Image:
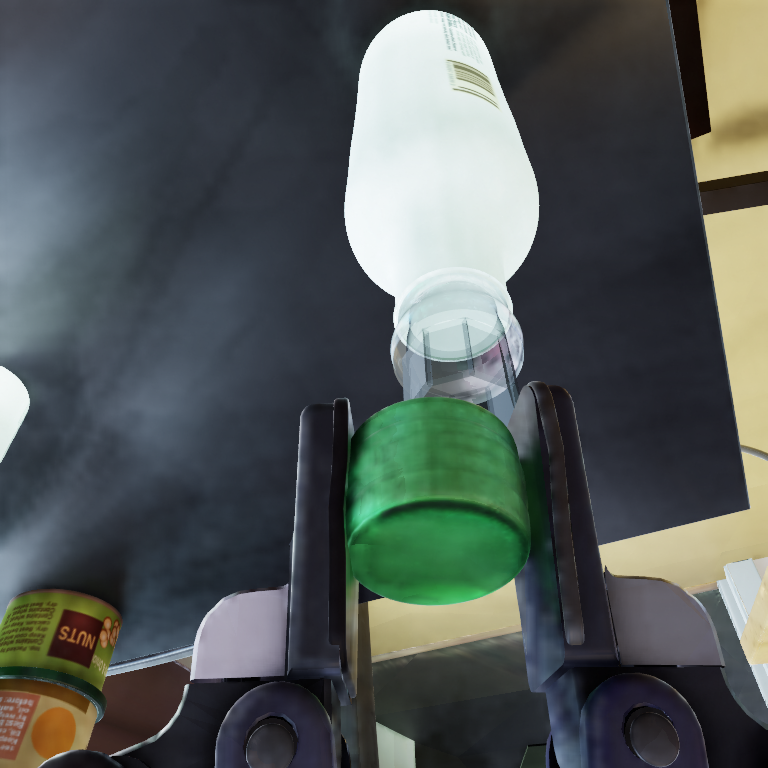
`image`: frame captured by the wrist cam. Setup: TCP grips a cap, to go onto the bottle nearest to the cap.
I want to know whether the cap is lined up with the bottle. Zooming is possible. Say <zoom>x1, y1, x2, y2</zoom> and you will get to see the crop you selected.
<zoom>200, 250, 670, 720</zoom>
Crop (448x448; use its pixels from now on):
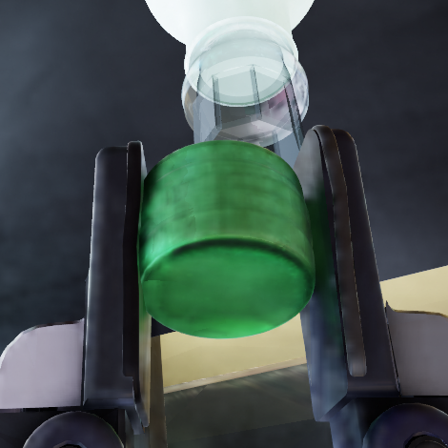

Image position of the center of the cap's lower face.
(219, 197)

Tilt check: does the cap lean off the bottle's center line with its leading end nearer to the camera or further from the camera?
Further

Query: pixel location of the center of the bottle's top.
(252, 157)

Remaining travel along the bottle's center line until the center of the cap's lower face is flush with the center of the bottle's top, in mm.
16.8 mm

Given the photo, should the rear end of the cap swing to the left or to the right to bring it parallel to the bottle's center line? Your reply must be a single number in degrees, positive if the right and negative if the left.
0

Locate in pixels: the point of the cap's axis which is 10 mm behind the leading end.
(222, 248)

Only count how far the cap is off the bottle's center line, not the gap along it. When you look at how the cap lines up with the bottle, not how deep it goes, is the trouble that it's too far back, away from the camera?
No

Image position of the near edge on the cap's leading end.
(211, 135)

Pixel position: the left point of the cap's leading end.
(137, 204)

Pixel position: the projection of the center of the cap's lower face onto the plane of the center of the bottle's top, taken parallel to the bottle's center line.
(214, 123)
